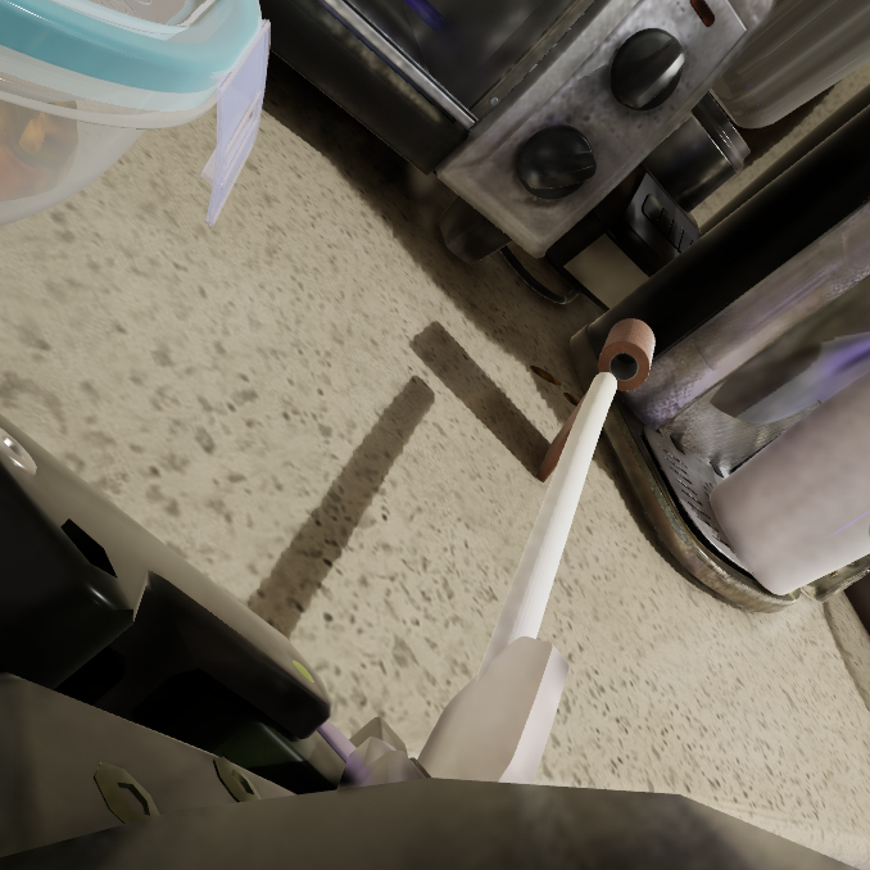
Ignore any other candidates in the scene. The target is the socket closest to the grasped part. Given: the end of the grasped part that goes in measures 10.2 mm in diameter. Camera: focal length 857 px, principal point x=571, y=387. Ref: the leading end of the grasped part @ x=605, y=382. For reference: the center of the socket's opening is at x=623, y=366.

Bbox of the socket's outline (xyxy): [610, 353, 637, 379]
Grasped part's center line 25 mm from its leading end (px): x=595, y=404
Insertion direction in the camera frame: [0.14, -0.31, 0.94]
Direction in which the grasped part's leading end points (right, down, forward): [0.20, -0.34, 0.92]
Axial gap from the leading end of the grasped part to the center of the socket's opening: 1.39 cm
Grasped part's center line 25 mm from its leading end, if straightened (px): x=599, y=402
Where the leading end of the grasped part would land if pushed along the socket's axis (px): x=609, y=372

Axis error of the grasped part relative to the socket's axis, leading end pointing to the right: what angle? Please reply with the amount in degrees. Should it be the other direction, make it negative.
3

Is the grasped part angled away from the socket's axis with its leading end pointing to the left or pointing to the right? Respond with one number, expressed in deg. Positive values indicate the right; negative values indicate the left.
3

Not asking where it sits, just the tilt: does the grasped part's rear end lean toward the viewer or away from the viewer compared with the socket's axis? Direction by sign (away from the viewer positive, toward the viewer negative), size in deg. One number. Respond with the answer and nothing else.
3

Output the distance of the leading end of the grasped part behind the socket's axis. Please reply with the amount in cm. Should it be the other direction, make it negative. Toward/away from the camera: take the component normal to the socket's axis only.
0.43

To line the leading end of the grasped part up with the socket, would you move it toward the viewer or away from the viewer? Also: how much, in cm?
0.43 cm toward
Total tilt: 4°
